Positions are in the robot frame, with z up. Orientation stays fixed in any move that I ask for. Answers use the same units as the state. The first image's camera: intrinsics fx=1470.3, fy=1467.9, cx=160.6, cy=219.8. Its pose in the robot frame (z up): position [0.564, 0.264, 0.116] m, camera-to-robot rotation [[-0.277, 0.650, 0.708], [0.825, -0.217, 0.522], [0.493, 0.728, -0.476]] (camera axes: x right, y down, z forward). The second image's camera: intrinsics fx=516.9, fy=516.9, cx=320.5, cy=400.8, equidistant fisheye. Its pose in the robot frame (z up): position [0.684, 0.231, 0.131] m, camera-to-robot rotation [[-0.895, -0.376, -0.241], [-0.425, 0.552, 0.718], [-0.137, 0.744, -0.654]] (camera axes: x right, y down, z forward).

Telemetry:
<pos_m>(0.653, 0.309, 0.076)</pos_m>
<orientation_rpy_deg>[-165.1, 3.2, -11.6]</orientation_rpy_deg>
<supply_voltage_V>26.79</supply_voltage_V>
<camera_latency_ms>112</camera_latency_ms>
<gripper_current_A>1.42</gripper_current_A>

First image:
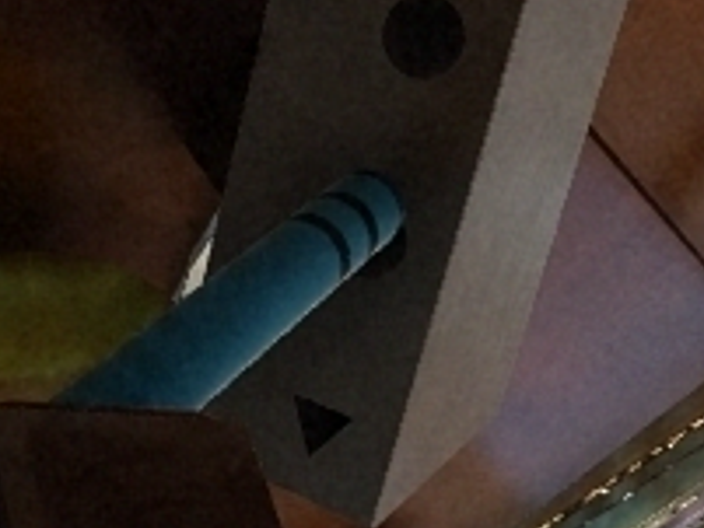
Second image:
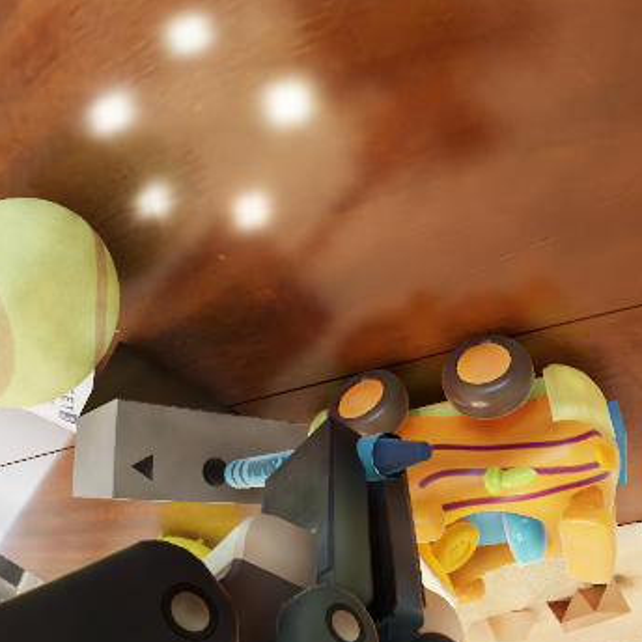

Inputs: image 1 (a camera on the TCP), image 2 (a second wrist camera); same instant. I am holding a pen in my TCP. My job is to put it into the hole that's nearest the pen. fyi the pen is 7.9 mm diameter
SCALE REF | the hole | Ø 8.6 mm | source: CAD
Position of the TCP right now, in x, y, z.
(0.653, 0.309, 0.076)
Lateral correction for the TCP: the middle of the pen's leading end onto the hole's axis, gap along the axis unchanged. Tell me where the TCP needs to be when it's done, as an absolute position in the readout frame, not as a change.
(0.657, 0.308, 0.078)
